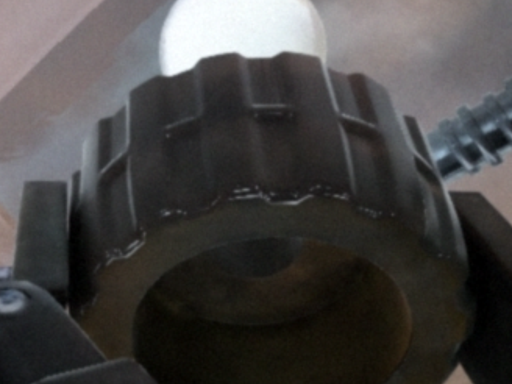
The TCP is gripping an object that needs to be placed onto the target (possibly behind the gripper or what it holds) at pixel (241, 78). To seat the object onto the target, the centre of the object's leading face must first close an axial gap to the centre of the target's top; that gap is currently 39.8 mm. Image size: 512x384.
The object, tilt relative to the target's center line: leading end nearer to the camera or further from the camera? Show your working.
Leading end at (247, 196)
30 mm back along its center line: (267, 330)
If it were straight, that would be at (248, 292)
The difference has a component of 40.7 px further from the camera
At about 5.79 px/mm, that's 40.7 / 5.79 = 7.0 mm
Its back end leans asin(7.0 / 30) = 13° that way, so its leading end points nearer to the camera
Answer: nearer
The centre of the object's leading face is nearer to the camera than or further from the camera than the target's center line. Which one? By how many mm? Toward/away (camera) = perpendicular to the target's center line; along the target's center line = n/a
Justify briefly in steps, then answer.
Leading end at (247, 196), target at (241, 78)
Gap along the axis ≈ 39.8 mm
Pushed straight on, it lands at (245, 109)
Its miss has a component of 30.3 px further from the camera
Scale that way ≈ 4.45 px/mm
Offset = 30.3 / 4.45 = 6.8 mm
Answer: further, 6.8 mm
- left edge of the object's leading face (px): (71, 205)
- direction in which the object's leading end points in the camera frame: [0.08, -0.58, 0.81]
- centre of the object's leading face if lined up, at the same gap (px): (242, 160)
